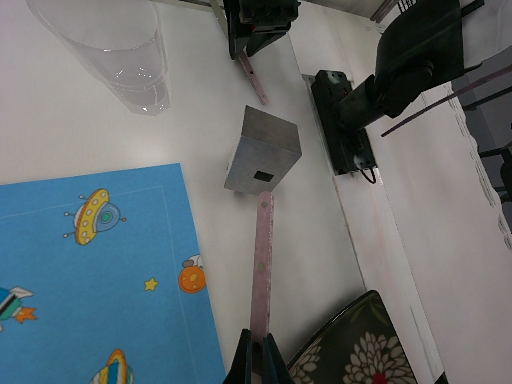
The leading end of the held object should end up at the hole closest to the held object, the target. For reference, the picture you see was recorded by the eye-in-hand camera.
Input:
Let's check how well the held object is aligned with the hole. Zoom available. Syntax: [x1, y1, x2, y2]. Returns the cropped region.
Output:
[220, 160, 330, 270]
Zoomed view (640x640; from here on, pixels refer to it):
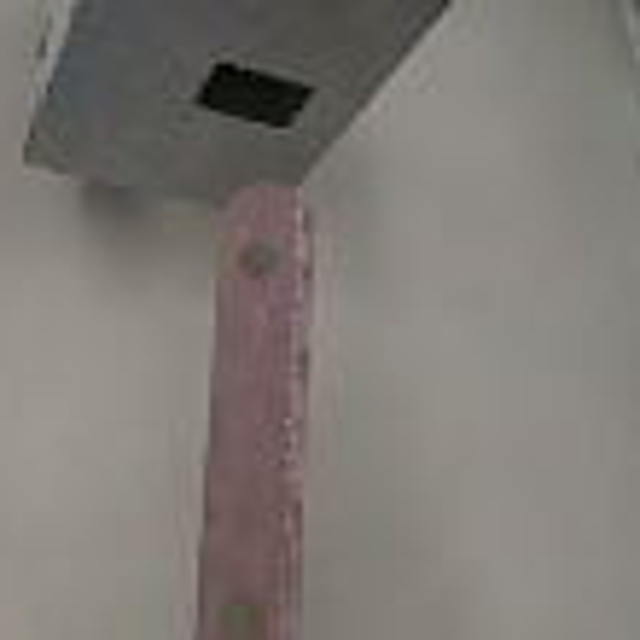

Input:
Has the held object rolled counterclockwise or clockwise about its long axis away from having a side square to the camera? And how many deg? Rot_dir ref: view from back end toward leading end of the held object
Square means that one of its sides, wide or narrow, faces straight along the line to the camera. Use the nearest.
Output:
Hard to tell from this view: somewhere between 1.0° clockwise and 27.0° counterclockwise. A closer look or another angle would help.

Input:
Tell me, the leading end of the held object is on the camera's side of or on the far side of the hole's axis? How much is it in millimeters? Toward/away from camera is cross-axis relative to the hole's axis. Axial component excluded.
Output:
Camera's side, 2.0 mm

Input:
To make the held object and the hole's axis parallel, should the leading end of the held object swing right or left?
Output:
Left

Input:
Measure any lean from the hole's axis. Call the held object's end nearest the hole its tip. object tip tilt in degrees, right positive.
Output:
1.7

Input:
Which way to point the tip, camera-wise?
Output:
Away from the camera.

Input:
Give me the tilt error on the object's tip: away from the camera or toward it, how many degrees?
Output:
Toward the camera, 14.5°

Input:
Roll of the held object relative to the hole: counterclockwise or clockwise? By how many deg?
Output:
Can't tell exactly from this view: somewhere between 26.0° counterclockwise and 54.0° counterclockwise. A closer look or another angle would help.
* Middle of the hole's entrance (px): [253, 97]
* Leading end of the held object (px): [270, 187]
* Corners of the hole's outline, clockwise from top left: [216, 60], [317, 88], [286, 130], [191, 105]
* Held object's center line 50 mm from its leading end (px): [253, 550]
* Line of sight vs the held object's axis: 71.4°
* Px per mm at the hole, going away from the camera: 3.9
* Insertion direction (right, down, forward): [0.05, -0.84, 0.55]
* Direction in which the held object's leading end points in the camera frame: [0.07, -0.95, 0.32]
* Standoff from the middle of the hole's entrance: 18.9 mm
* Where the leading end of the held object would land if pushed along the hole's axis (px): [271, 89]
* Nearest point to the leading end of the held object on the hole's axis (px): [250, 194]
